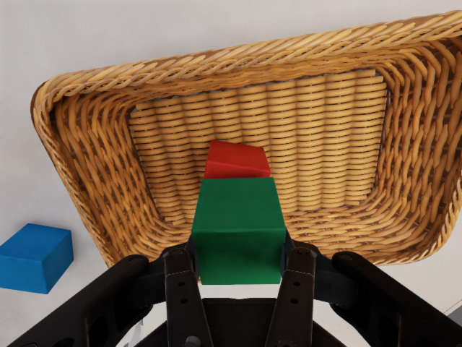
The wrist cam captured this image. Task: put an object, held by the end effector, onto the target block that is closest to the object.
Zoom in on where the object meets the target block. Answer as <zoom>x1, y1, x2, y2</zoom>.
<zoom>140, 140, 320, 320</zoom>
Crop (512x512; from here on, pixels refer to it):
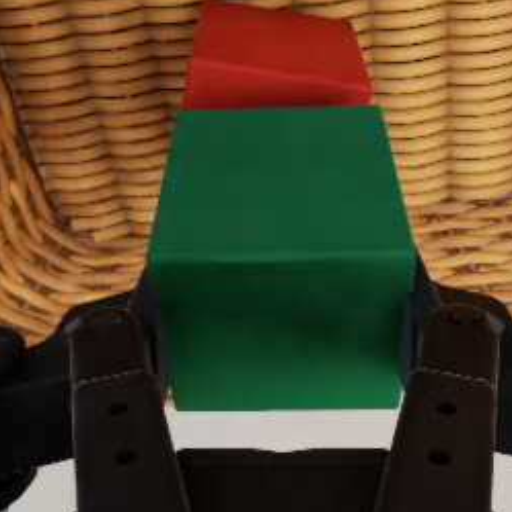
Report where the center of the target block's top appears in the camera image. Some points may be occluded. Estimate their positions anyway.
(266, 152)
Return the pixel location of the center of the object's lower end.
(281, 182)
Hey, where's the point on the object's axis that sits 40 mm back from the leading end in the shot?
(282, 303)
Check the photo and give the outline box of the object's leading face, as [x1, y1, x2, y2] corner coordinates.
[176, 102, 381, 250]
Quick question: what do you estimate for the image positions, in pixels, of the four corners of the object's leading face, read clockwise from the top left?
(176, 108), (381, 102), (372, 246), (195, 250)
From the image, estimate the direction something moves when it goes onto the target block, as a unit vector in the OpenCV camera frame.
[0.00, -0.45, 0.89]
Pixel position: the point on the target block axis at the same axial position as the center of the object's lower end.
(266, 174)
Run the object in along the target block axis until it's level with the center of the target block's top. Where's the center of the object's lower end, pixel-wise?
(280, 159)
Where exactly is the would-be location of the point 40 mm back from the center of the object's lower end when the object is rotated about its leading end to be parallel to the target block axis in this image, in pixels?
(286, 290)
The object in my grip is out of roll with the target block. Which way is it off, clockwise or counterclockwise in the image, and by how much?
Counterclockwise, by 12°.
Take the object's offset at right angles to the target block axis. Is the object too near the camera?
No
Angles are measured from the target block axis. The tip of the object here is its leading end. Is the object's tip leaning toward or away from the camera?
It's leaning toward the camera.
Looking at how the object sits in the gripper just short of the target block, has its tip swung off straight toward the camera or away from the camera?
Its tip has swung 6° toward the camera.
